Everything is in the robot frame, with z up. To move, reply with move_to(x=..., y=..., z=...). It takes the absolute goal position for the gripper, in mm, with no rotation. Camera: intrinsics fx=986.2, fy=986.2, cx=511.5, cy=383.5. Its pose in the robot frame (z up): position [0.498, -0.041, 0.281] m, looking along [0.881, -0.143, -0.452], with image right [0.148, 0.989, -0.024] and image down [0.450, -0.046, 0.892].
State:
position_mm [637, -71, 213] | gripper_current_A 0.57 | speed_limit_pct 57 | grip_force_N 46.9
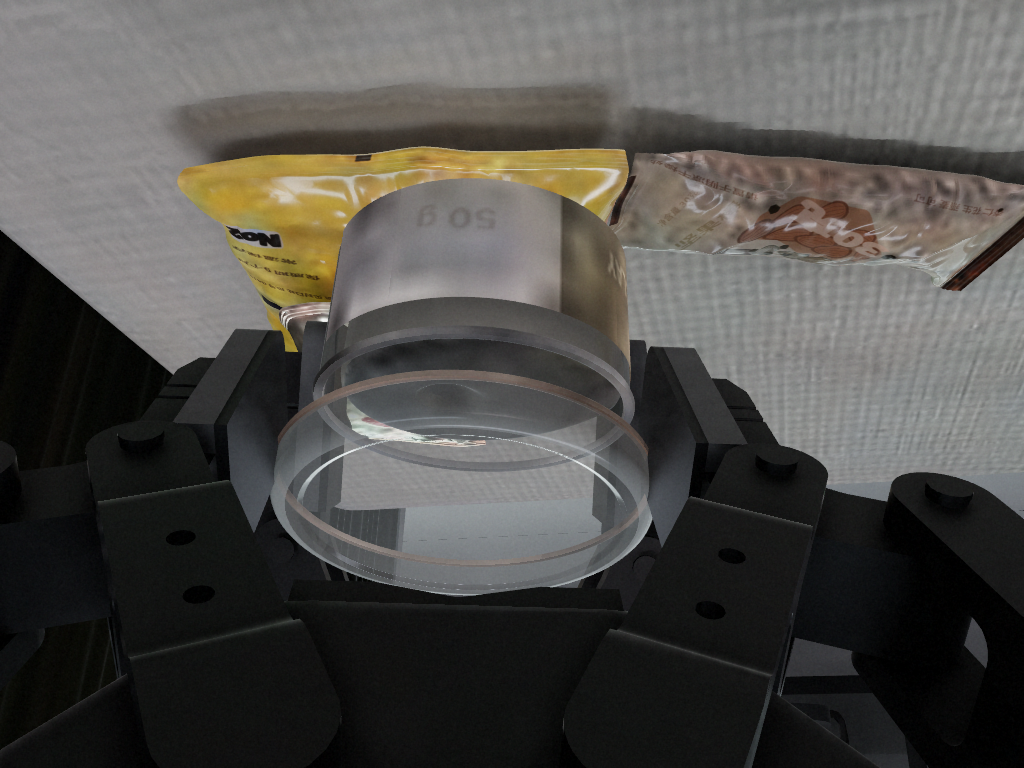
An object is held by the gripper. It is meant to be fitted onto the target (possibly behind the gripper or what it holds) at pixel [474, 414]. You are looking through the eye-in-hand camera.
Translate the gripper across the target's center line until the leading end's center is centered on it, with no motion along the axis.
move_to(x=648, y=-72, z=213)
